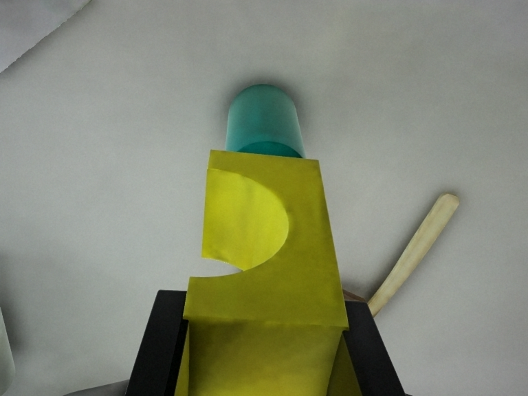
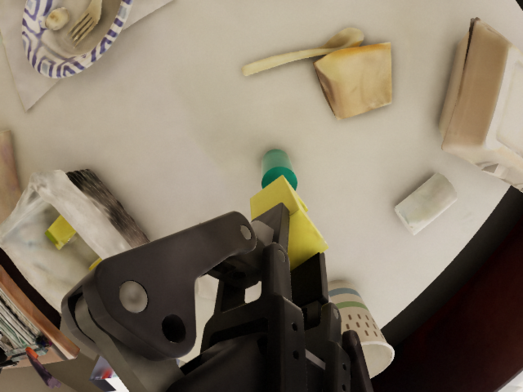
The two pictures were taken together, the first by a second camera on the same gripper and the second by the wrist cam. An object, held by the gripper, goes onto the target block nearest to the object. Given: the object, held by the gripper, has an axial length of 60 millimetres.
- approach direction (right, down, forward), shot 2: [0.01, -0.39, 0.92]
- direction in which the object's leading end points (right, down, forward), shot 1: [0.00, -0.55, 0.83]
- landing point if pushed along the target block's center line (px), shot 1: (257,167)
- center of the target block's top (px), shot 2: (279,184)
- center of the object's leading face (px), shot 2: (277,201)
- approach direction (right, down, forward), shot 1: [-0.03, -0.48, 0.88]
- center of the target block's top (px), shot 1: (266,182)
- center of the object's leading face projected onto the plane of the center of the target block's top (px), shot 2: (276,191)
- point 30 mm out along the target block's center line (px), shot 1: (270,233)
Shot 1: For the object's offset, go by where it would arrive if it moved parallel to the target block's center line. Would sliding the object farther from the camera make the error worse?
No
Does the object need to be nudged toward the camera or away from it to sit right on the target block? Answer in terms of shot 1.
Away from it
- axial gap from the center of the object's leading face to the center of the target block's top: 21.1 mm
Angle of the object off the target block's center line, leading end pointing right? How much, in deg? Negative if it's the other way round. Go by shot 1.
2
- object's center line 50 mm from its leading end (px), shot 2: (289,235)
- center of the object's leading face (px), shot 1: (259,199)
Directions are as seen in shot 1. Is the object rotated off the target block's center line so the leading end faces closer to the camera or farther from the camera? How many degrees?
closer, 4 deg
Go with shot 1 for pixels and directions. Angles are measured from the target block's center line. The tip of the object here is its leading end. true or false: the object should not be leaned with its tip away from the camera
false
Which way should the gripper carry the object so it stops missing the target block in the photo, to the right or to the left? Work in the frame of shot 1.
It should carry it to the right.
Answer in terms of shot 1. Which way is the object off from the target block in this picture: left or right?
left
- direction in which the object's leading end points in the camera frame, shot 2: [-0.07, -0.35, 0.93]
